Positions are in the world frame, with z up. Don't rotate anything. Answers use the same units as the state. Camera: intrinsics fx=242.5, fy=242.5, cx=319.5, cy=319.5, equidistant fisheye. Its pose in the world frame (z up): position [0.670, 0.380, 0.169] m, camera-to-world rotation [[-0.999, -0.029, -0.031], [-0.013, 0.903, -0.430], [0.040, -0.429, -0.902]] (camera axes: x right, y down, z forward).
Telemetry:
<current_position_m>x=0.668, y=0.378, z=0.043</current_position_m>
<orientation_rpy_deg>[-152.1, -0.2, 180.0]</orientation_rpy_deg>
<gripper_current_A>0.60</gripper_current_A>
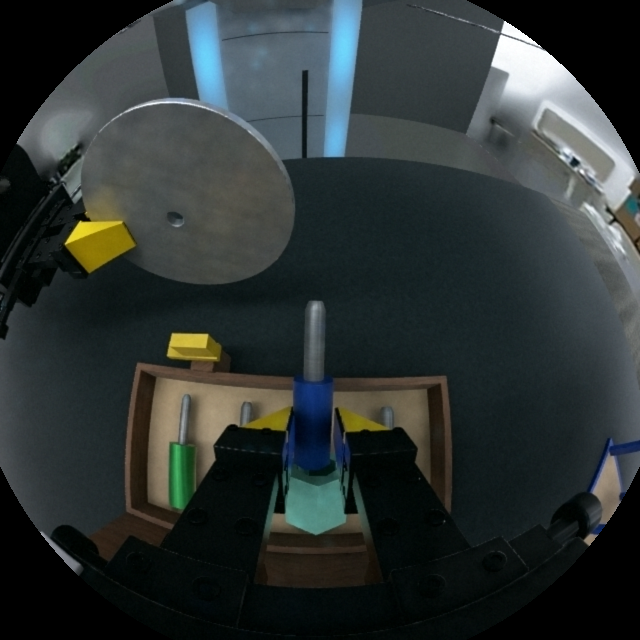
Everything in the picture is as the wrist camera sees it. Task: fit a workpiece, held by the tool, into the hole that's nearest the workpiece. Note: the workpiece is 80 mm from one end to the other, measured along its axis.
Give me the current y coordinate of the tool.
0.378 m
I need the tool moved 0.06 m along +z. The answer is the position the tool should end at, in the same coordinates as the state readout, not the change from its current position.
x=0.668, y=0.378, z=0.103
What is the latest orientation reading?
[-152.1, -0.2, 180.0]
